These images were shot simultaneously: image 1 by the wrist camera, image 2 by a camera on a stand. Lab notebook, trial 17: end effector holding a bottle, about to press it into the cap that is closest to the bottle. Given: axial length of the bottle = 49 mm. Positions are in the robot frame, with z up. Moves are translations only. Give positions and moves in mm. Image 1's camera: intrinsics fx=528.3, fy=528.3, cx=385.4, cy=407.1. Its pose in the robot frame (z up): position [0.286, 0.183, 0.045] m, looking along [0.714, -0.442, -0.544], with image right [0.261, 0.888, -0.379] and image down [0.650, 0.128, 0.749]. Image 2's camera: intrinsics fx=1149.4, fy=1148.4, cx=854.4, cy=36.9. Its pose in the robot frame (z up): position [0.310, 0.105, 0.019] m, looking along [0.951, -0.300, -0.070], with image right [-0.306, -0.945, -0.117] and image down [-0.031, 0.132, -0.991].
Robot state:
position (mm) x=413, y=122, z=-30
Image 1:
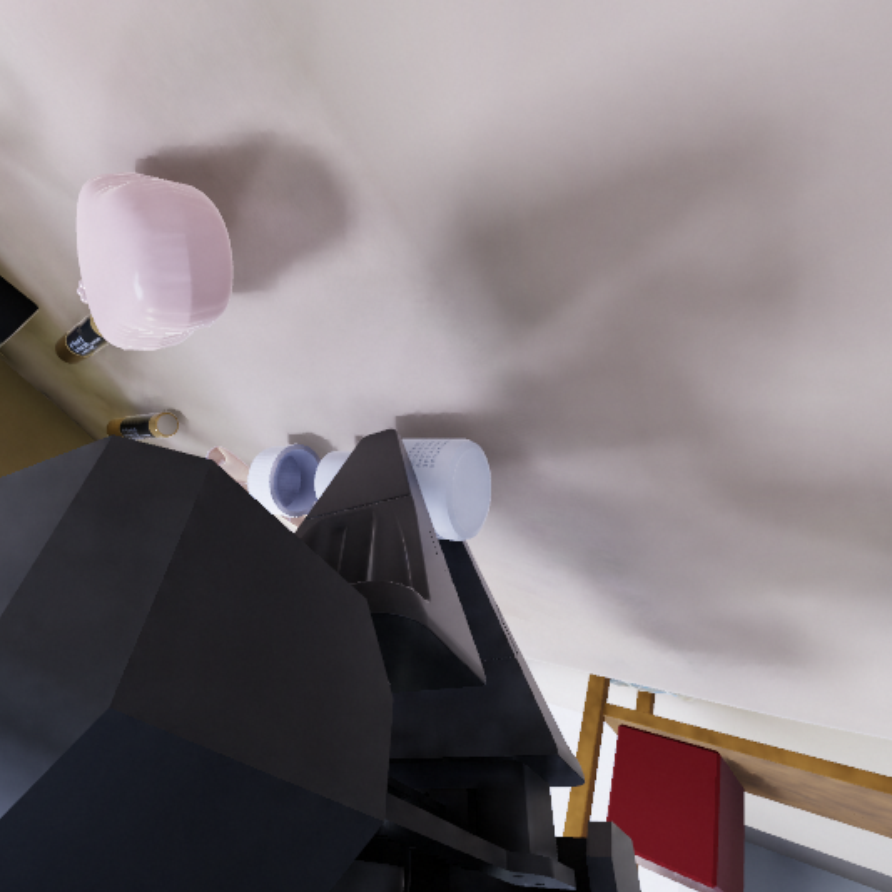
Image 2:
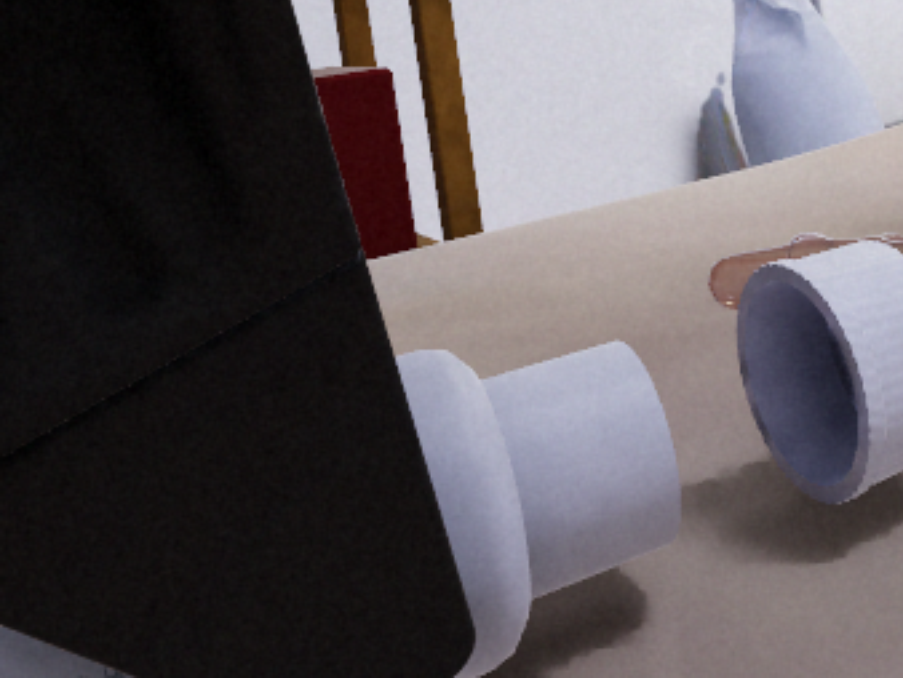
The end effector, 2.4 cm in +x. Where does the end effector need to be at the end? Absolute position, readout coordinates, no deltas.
x=437, y=122, z=-30
